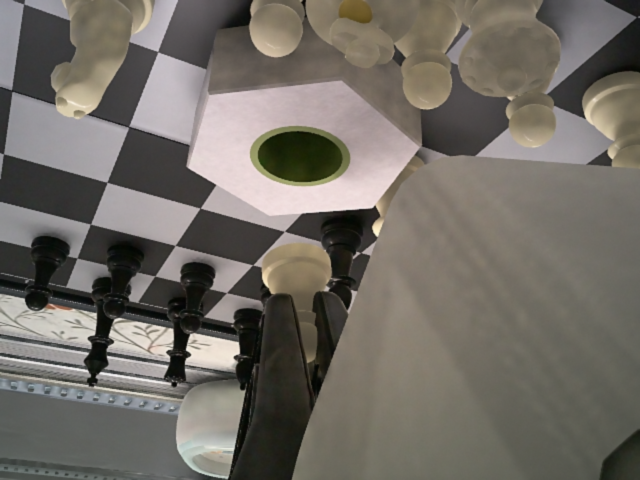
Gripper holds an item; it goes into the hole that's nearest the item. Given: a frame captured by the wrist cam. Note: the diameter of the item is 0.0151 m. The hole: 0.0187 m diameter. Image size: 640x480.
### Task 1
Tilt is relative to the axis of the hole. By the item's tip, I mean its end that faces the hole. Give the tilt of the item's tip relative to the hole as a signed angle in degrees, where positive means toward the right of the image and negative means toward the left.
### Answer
-6°
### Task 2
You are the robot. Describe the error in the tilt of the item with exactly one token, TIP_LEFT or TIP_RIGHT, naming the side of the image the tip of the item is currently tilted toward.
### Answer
TIP_LEFT
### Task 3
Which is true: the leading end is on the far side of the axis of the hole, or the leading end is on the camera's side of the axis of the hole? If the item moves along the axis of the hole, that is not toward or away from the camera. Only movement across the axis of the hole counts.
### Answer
far side
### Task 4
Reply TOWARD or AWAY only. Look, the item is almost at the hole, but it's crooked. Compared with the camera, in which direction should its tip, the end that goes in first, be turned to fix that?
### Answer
TOWARD
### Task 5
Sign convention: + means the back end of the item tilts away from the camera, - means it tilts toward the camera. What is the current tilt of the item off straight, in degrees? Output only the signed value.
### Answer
-8
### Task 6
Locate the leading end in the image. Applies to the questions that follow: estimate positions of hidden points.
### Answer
x=296, y=262
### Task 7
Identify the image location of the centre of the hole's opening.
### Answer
x=300, y=158
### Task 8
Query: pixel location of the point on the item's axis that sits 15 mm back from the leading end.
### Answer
x=300, y=322
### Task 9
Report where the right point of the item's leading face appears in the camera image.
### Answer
x=330, y=261
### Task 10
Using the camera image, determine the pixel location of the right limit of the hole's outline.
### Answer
x=342, y=160
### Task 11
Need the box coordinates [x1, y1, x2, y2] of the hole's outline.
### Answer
[257, 131, 342, 182]
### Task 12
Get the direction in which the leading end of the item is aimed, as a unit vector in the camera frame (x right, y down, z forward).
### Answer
[-0.08, -0.80, 0.60]
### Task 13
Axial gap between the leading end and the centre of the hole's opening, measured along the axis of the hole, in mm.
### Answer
20.4 mm
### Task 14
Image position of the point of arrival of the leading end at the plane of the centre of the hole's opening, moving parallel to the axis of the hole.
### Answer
x=300, y=185
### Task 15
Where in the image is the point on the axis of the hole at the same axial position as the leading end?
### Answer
x=295, y=238
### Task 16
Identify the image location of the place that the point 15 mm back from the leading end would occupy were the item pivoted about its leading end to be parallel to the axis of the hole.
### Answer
x=292, y=326
